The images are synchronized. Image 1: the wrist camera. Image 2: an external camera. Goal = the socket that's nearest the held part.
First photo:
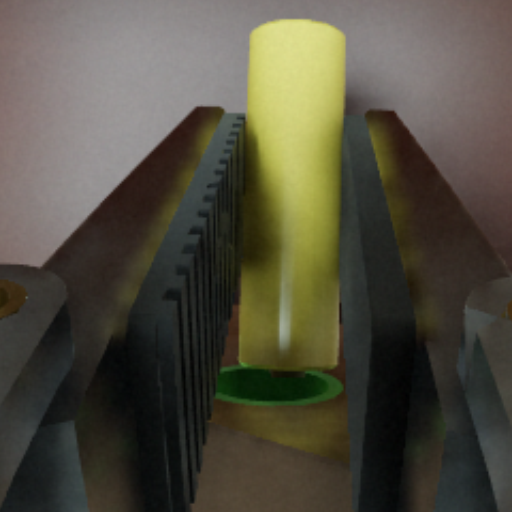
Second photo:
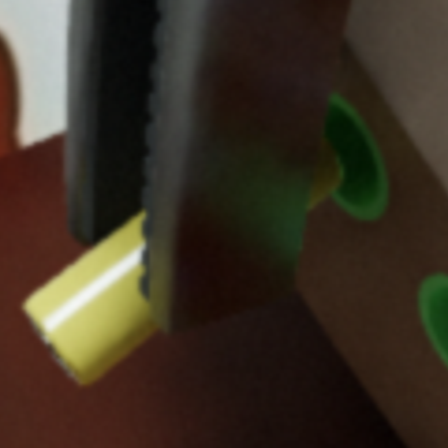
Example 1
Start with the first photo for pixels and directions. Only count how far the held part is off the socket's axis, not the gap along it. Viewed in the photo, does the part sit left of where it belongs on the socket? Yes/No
No
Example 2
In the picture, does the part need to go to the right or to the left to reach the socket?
It needs to go to the left.
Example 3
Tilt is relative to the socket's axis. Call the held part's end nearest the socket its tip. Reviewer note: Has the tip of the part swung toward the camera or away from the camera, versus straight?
The tip has swung 11° toward the camera.
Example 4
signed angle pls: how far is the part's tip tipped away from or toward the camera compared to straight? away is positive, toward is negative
-11°
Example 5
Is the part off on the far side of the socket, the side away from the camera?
No
